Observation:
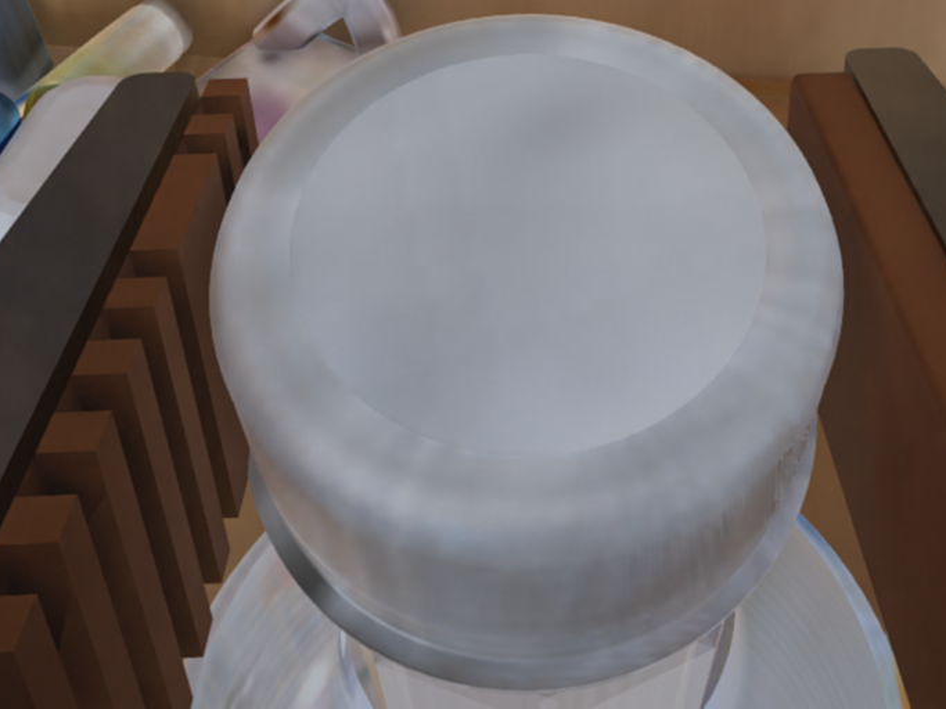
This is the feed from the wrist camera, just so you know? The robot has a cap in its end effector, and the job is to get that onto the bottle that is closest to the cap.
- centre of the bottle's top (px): (540, 501)
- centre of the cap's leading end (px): (532, 402)
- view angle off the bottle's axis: 28 deg
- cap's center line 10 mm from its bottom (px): (530, 312)
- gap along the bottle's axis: 5.9 mm

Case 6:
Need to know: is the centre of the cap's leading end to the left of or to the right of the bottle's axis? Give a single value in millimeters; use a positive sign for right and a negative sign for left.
-0.4

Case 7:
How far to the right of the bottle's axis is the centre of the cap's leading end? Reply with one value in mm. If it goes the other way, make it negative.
-0.4
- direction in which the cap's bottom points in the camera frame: [-0.03, 0.58, 0.81]
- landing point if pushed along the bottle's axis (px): (533, 458)

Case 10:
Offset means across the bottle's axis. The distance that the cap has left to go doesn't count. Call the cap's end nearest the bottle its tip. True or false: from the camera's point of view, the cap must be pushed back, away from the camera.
False

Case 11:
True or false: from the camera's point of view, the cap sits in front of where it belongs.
False

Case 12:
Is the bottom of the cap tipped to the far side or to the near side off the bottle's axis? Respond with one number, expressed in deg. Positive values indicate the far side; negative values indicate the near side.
7

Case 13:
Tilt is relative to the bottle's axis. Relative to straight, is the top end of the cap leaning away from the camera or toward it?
It leans 7 degrees toward the camera.
